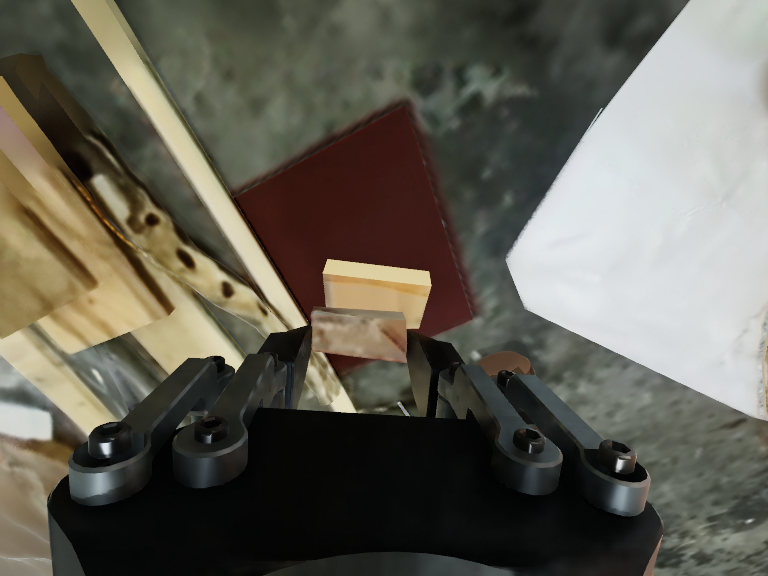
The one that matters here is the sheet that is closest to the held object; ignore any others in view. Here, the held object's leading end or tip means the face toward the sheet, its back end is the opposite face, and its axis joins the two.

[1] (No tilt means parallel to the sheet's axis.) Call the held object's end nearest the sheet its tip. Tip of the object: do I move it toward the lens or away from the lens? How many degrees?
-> Toward the lens, 18°
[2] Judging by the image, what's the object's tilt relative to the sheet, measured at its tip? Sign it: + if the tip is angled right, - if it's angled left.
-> -3°
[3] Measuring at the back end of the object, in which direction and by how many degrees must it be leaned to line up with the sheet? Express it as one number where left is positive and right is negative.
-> +3°
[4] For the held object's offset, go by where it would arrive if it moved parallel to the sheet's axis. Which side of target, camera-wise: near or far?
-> Far.
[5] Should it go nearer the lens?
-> Yes
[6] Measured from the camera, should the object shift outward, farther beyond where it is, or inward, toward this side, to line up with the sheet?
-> Inward
